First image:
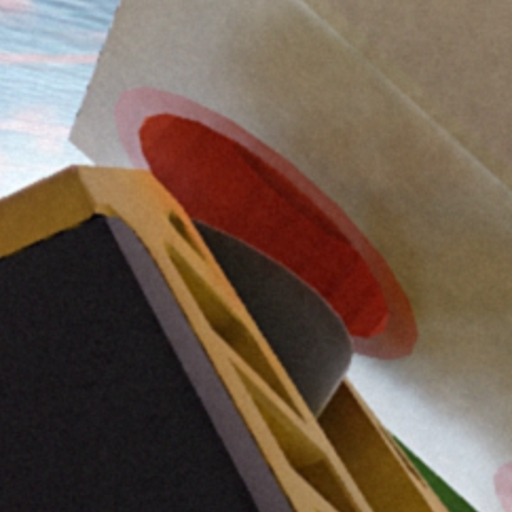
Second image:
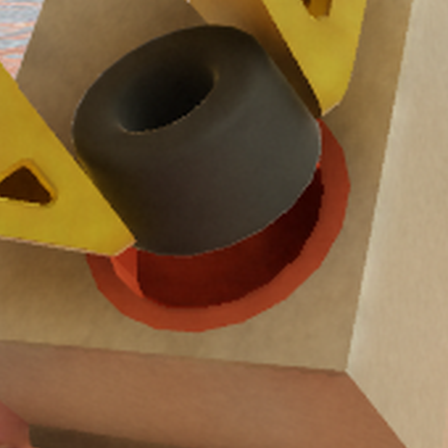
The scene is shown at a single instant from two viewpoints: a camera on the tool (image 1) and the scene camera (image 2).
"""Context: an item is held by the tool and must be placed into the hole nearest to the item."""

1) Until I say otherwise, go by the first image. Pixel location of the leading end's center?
(223, 283)
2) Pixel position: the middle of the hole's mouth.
(258, 229)
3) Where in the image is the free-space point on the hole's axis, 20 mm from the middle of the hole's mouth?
(103, 406)
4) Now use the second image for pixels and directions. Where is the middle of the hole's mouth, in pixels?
(208, 206)
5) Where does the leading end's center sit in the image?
(214, 177)
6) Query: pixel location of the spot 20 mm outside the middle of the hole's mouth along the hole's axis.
(132, 110)
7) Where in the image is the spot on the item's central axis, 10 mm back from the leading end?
(176, 115)
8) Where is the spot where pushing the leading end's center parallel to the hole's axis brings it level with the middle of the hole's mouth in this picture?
(231, 199)
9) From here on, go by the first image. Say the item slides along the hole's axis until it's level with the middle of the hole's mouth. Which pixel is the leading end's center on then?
(259, 243)
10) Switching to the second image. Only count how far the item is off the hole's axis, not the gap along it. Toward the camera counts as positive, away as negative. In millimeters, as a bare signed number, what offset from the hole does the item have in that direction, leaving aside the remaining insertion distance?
1.2
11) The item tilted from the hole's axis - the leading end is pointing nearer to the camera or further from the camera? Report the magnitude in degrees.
Nearer, 11 degrees
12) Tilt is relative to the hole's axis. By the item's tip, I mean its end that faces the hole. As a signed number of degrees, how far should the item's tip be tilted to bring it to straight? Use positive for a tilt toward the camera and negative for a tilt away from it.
-11°
